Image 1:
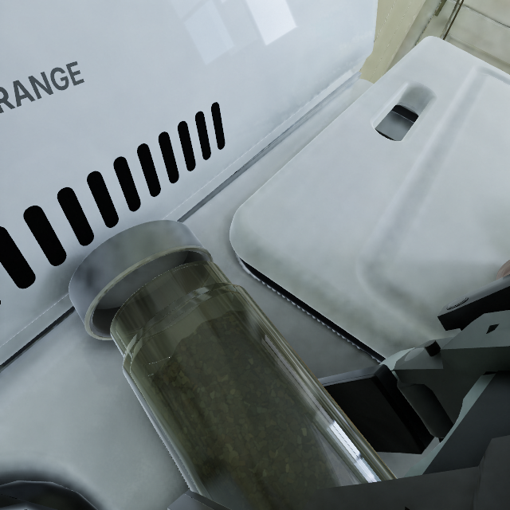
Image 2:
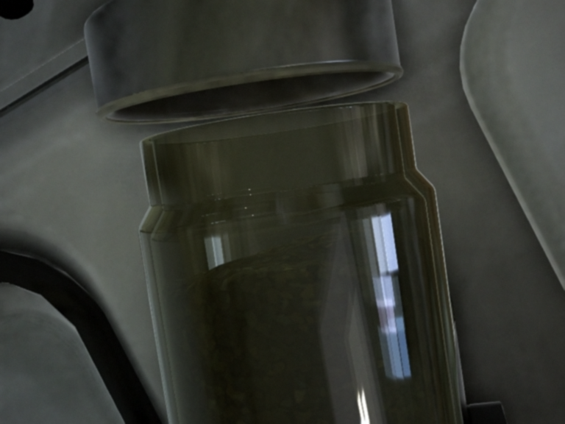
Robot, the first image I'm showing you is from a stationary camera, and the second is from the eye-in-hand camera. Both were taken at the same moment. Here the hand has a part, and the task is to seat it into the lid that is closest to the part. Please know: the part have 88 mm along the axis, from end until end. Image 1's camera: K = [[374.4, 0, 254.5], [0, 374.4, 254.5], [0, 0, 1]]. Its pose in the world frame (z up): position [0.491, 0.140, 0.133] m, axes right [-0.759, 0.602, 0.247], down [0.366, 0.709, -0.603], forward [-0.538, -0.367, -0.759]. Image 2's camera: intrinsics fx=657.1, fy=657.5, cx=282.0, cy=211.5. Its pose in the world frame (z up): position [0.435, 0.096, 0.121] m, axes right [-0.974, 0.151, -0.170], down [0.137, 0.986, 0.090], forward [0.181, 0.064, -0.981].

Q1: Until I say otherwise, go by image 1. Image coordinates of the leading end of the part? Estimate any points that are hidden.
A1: (168, 302)

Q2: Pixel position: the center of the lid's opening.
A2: (154, 295)

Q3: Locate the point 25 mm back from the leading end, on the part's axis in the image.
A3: (210, 363)

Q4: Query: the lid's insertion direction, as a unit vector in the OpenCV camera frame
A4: [-0.60, -0.71, 0.36]

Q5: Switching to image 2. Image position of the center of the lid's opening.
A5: (250, 99)

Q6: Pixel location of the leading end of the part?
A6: (273, 123)

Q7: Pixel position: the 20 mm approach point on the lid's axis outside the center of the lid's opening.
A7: (270, 229)

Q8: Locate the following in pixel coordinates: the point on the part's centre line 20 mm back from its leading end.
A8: (292, 253)

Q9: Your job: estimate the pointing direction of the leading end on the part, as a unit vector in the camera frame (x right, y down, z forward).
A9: [-0.15, -0.99, -0.06]

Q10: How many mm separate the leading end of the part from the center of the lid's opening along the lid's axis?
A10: 4.1 mm

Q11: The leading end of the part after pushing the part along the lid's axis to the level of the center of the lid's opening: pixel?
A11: (269, 96)

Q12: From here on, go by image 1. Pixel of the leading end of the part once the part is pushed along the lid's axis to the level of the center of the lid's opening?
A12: (162, 293)

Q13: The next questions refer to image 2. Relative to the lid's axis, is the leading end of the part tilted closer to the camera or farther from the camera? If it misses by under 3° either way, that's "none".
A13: none

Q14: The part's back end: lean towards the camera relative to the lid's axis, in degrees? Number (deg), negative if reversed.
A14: 0.9

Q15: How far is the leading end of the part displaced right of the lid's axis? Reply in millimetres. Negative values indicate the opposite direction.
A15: 2.9

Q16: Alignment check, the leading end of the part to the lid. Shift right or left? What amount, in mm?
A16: 2.9 mm left

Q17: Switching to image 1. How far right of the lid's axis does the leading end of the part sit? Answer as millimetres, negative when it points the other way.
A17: 2.5

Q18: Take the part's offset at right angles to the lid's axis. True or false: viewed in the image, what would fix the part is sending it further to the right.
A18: False
